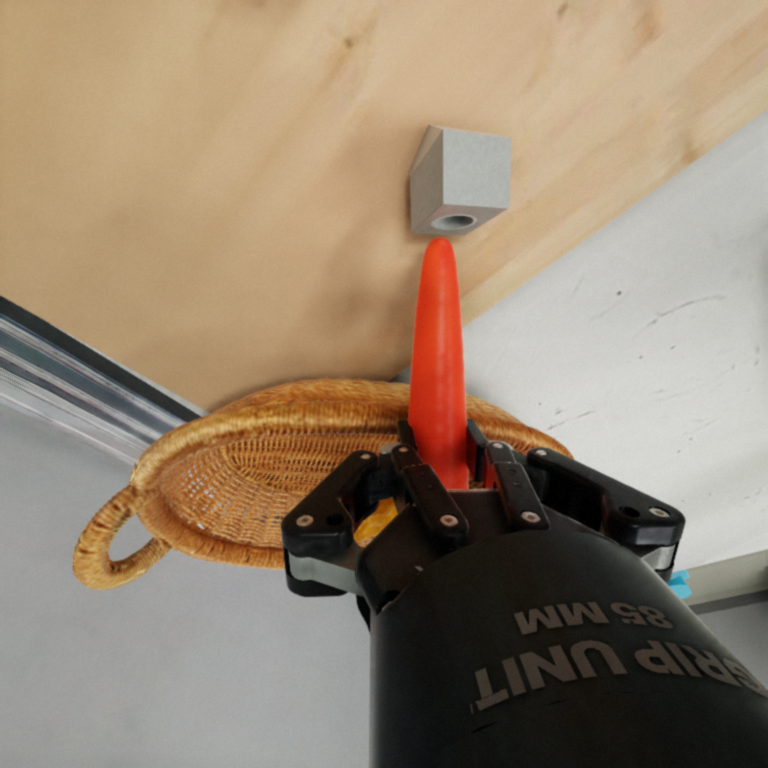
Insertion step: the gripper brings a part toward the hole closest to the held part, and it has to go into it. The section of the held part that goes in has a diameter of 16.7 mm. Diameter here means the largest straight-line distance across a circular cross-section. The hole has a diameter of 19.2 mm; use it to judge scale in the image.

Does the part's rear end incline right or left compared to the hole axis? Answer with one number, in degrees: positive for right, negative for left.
0
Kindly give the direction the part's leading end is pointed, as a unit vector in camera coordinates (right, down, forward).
[-0.05, -0.96, -0.26]
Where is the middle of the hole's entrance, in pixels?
(453, 222)
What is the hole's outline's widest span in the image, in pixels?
39 px
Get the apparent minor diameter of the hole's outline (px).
12 px
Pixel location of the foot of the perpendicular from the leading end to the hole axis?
(453, 234)
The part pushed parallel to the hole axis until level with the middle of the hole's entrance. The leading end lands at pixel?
(439, 225)
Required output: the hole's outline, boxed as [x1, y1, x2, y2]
[434, 215, 473, 228]
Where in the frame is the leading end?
(439, 237)
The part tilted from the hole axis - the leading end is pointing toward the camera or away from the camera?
toward
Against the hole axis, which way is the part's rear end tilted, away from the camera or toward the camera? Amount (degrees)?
away, 7°
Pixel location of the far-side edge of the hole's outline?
(453, 228)
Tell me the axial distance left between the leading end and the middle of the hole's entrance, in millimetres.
5.8 mm
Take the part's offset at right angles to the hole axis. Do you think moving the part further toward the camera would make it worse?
No
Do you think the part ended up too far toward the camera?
No
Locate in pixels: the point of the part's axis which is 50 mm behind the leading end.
(440, 334)
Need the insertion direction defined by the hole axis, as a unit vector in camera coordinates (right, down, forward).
[-0.03, -0.99, -0.14]
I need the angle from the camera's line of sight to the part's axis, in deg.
82°
